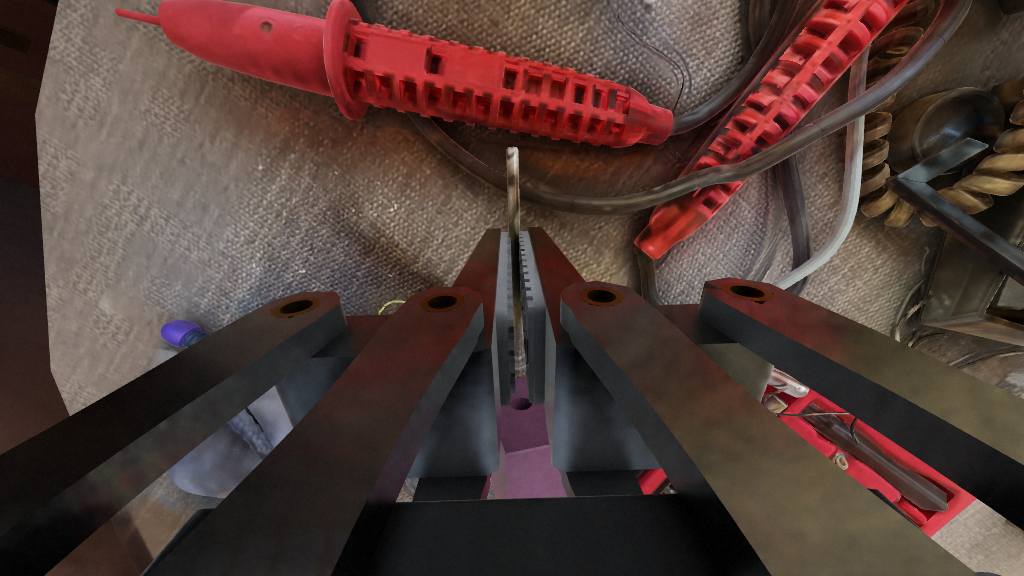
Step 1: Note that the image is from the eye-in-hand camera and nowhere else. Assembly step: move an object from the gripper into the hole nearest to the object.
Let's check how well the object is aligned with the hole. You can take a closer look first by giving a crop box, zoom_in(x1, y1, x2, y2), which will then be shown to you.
zoom_in(420, 250, 630, 460)
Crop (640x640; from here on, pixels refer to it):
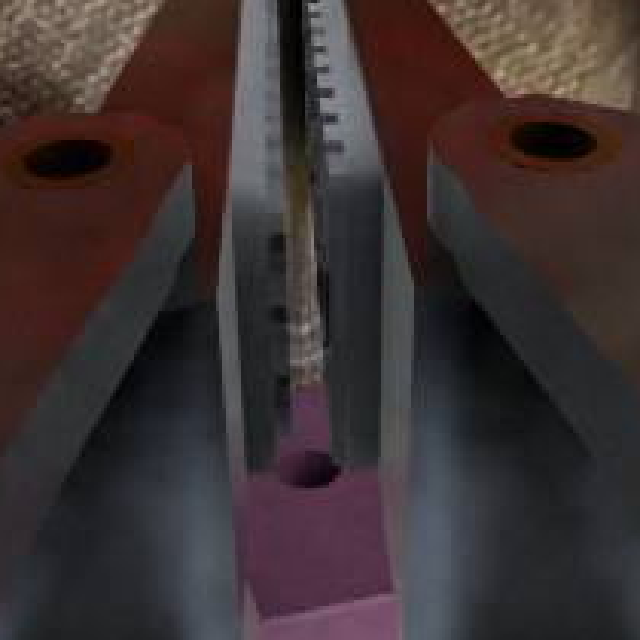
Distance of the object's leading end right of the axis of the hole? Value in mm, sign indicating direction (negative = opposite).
-0.6
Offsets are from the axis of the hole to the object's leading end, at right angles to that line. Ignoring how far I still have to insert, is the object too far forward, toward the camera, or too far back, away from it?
It's too far forward.
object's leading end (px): (299, 357)
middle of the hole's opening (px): (307, 468)
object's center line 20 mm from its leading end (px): (295, 198)
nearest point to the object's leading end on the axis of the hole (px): (304, 326)
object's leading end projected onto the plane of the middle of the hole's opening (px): (303, 508)
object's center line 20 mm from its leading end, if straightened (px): (295, 196)
